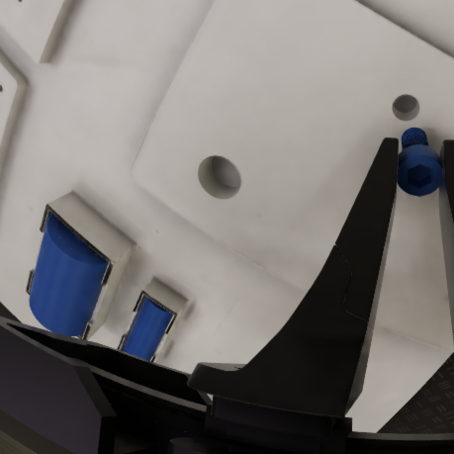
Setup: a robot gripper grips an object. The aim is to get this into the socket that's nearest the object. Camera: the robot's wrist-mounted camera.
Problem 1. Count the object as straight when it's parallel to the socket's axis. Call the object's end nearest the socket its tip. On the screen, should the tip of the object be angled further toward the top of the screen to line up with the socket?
No

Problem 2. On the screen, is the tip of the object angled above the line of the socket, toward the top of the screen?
Yes

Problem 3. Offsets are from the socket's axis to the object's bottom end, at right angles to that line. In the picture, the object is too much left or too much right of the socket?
Too much right

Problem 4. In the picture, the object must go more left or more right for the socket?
More left

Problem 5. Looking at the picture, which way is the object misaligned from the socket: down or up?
Down

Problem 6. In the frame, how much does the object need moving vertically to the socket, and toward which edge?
9 mm, toward the top edge

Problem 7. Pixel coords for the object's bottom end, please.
[413, 138]

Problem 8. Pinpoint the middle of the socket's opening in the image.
[406, 107]

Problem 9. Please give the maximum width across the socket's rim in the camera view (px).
27

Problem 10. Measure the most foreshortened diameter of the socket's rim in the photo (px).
26

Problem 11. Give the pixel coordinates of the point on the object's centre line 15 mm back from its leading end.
[416, 157]

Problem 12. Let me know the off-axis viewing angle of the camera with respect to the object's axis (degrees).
22

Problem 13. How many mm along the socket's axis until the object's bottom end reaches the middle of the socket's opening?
Unclear when looking along the axis: probably 1 to 17 mm. A side view would settle it.

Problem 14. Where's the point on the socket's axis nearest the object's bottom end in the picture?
[406, 111]

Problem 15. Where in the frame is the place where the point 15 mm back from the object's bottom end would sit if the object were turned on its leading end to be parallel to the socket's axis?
[416, 150]

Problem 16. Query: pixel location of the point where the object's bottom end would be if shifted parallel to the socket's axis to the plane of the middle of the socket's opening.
[413, 133]
